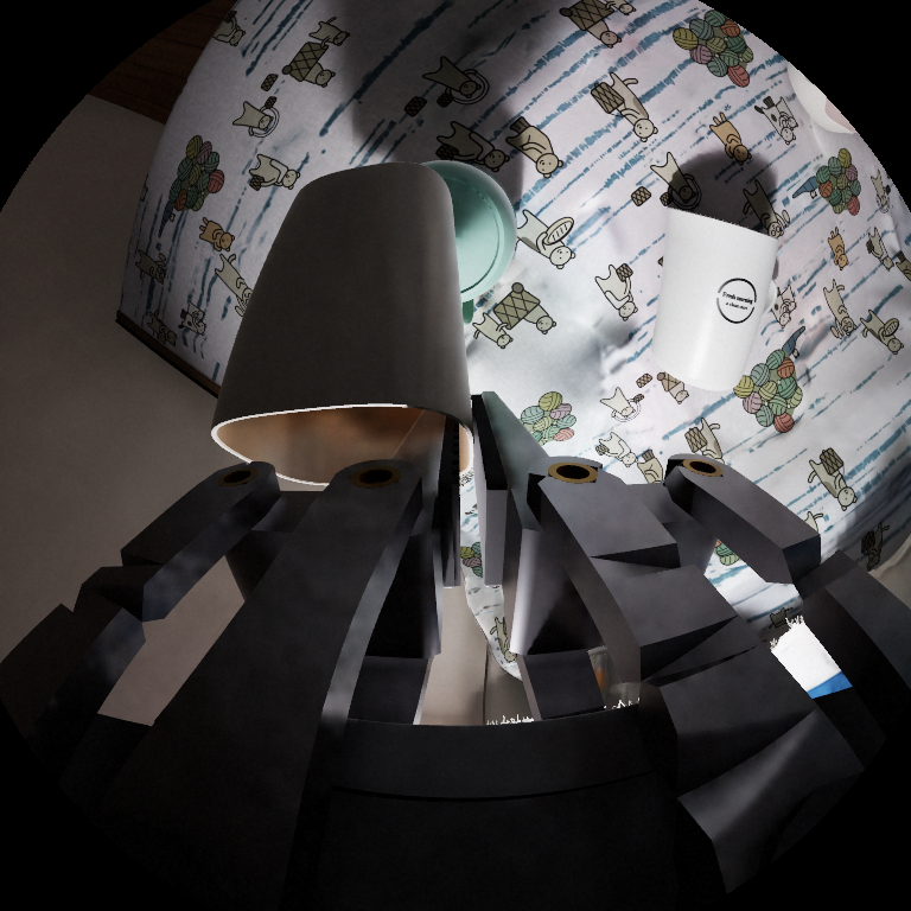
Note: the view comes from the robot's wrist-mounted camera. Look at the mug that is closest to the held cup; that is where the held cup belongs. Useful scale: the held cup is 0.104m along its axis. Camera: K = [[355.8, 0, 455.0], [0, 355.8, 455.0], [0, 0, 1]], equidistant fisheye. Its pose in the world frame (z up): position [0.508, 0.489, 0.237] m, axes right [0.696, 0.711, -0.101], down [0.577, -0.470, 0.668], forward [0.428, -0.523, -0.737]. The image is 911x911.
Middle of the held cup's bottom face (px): [377, 227]
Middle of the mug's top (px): [437, 237]
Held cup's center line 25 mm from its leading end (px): [371, 263]
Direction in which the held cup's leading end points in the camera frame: [-0.04, -0.96, 0.29]
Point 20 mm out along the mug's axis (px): [430, 242]
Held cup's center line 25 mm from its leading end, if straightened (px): [357, 234]
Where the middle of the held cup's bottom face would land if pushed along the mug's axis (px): [390, 222]

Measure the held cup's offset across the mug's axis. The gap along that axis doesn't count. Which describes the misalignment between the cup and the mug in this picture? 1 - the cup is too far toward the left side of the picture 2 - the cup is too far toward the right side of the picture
1

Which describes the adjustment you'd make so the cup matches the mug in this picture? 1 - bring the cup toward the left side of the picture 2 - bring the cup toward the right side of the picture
2

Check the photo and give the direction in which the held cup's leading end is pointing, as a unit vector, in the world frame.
[-0.45, 0.27, -0.85]

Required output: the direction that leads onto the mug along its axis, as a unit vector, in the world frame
[0.00, 0.00, -1.00]

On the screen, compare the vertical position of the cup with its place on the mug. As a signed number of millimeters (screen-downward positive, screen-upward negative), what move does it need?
+8.7 mm

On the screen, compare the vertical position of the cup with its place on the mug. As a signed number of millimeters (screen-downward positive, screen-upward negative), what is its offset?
-8.7 mm

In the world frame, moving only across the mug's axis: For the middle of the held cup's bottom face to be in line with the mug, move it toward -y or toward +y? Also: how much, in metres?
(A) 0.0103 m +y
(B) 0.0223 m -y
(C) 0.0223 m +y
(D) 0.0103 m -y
A

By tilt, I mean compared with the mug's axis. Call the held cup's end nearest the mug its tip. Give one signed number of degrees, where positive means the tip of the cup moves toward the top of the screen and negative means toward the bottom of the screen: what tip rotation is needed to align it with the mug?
-31

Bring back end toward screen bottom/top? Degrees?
Toward screen top, 31°
